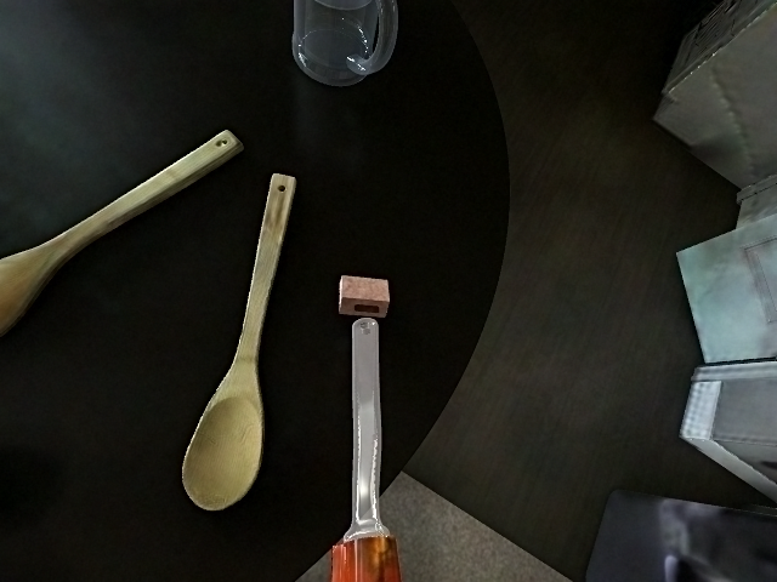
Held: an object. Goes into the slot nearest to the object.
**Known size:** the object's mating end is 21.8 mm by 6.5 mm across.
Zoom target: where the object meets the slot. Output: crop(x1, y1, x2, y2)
crop(280, 250, 430, 400)
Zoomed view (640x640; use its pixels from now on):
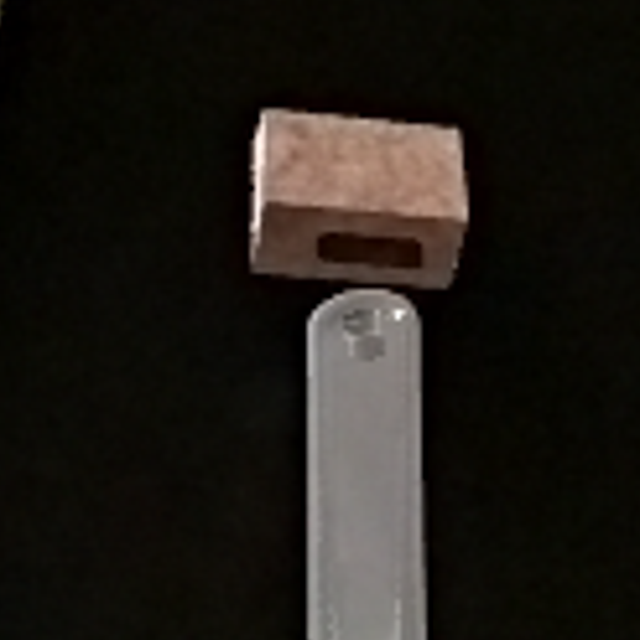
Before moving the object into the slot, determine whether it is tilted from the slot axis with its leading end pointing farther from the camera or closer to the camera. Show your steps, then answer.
If it were straight, the object would be seen about 46° from end-on
It's seen about 39° from end-on
Its back end leans 46 - 39 = 7° closer to the camera, so its leading end points farther from the camera
Final answer: Farther
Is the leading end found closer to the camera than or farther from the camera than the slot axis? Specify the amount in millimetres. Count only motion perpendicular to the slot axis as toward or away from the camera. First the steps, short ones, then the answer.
Leading end at (363, 296), slot at (372, 251)
Gap along the axis ≈ 18.0 mm
Pushed straight in, it lands at (361, 235)
Its miss has a component of 16.5 px closer to the camera
Scale that way ≈ 3.39 px/mm
Offset = 16.5 / 3.39 = 4.9 mm
Final answer: 4.9 mm closer
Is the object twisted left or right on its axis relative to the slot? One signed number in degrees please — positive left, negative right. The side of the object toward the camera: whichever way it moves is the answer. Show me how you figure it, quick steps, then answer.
Across its leading end, its midline runs from (335, 300) to (391, 293)
Matched to the slot, that would run from (335, 294) to (390, 299)
So it's rolled about 16° left
Final answer: 16
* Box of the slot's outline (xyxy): [315, 233, 429, 268]
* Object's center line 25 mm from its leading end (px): (365, 379)
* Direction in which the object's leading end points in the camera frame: [-0.07, -0.56, 0.83]
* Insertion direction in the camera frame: [-0.07, -0.66, 0.75]
